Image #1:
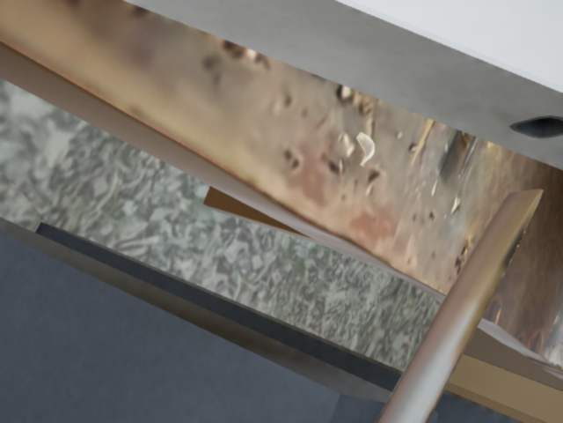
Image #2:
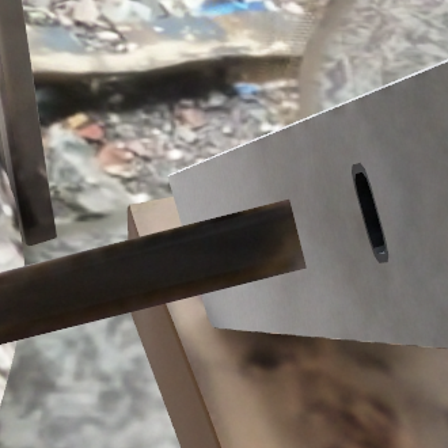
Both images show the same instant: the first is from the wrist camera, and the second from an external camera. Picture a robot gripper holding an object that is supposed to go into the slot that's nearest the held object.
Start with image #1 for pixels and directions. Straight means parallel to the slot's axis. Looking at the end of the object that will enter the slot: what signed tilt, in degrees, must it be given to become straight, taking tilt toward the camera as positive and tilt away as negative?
7°
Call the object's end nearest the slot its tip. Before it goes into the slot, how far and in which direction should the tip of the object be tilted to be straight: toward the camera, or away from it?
7° toward the camera
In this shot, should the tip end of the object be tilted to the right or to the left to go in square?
It should be tilted to the left.
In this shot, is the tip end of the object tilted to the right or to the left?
It's tilted to the right.
